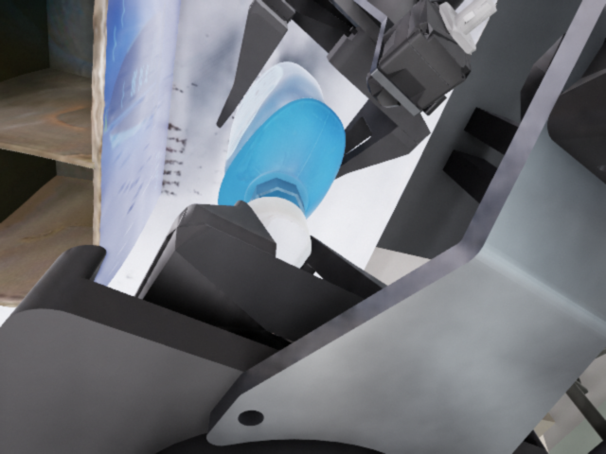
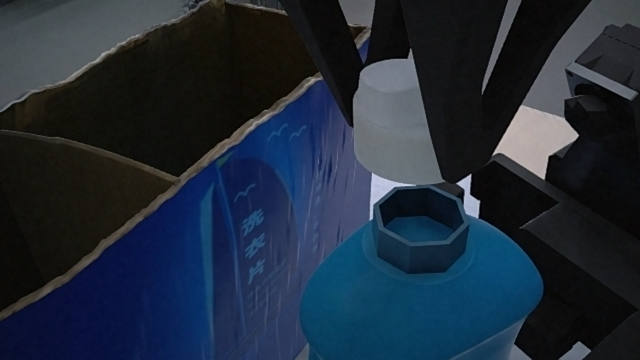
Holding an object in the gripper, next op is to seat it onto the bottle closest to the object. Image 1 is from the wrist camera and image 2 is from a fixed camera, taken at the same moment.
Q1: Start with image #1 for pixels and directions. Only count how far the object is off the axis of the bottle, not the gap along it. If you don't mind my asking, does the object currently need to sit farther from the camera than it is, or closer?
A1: farther
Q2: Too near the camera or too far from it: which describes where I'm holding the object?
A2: Too near the camera.
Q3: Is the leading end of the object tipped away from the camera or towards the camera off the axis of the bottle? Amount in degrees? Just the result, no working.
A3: 0°
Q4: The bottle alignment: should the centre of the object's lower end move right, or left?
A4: right
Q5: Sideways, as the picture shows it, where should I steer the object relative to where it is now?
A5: Further right
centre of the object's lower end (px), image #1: (270, 230)
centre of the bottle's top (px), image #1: (277, 212)
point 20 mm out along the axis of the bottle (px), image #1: (279, 235)
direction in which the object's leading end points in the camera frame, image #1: [-0.09, -0.50, 0.86]
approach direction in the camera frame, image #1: [-0.10, -0.51, 0.85]
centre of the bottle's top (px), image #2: (420, 213)
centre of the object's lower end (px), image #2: (414, 147)
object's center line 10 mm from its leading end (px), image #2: (417, 114)
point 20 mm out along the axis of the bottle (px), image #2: (427, 155)
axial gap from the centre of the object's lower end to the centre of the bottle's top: 19.9 mm
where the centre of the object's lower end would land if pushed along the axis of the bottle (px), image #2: (409, 205)
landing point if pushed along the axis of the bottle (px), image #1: (269, 208)
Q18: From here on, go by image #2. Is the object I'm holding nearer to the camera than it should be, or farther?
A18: It's farther than it should be.
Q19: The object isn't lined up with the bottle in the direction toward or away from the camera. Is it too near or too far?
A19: Too far
